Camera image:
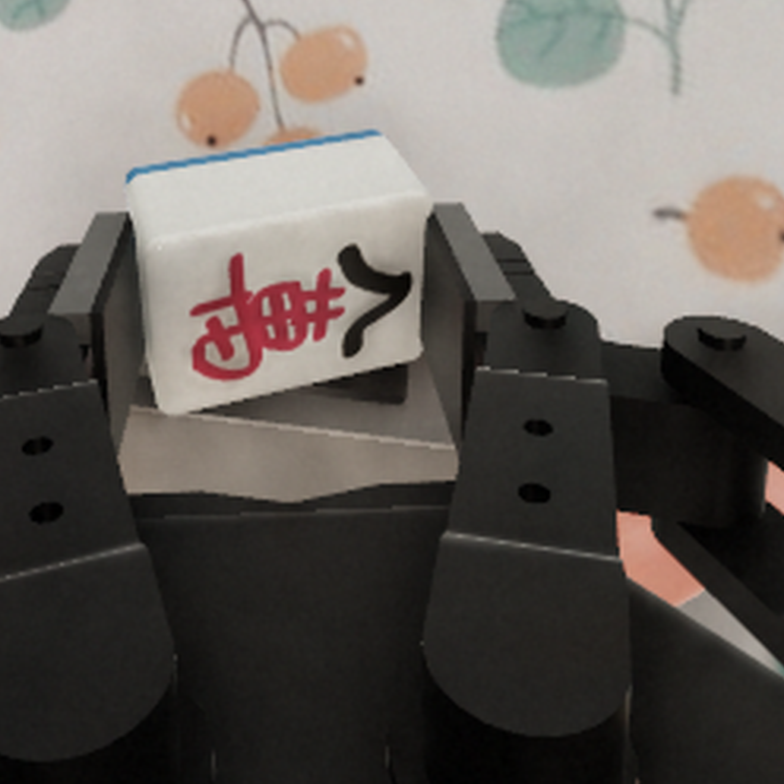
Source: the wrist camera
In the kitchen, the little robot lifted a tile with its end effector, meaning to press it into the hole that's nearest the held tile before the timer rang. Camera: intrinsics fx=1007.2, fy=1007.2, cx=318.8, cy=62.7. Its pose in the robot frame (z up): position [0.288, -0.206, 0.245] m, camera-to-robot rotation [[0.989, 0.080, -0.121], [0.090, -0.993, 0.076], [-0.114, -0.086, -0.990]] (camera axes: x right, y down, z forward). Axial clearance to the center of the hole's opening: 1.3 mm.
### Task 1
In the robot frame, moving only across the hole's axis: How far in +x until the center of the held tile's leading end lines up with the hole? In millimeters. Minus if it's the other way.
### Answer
-0.8
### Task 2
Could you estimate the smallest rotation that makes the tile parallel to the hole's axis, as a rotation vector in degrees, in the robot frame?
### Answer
[-1, 1, -1]
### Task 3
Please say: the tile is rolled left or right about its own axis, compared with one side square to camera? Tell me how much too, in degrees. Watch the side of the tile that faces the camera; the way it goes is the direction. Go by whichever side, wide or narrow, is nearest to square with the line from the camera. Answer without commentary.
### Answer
15° right
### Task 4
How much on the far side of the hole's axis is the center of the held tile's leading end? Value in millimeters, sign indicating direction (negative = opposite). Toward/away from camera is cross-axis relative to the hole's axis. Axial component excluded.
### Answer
-2.7
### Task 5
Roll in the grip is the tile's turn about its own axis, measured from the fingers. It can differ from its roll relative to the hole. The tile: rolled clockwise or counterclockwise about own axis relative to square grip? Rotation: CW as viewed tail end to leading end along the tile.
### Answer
counterclockwise
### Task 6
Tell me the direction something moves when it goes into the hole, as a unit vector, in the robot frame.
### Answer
[0.00, -0.87, -0.49]
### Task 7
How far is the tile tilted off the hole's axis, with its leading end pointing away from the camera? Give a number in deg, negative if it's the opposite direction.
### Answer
1
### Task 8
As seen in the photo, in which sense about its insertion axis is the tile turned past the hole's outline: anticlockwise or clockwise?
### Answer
anticlockwise
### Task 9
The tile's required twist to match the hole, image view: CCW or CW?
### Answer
CW
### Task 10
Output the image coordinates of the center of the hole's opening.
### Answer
(277, 341)
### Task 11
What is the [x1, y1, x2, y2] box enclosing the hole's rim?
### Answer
[127, 285, 414, 406]
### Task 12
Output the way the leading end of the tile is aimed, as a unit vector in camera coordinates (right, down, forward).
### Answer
[0.00, 0.90, 0.43]
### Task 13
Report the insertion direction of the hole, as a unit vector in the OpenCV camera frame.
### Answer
[-0.02, 0.91, 0.42]
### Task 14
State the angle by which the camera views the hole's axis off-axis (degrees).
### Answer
50
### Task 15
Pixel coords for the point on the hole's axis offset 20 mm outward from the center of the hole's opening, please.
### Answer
(277, 241)
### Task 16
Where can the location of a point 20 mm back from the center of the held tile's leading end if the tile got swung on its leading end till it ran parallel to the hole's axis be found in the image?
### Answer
(280, 244)
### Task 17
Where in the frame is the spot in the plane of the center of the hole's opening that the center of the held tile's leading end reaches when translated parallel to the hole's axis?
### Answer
(279, 351)
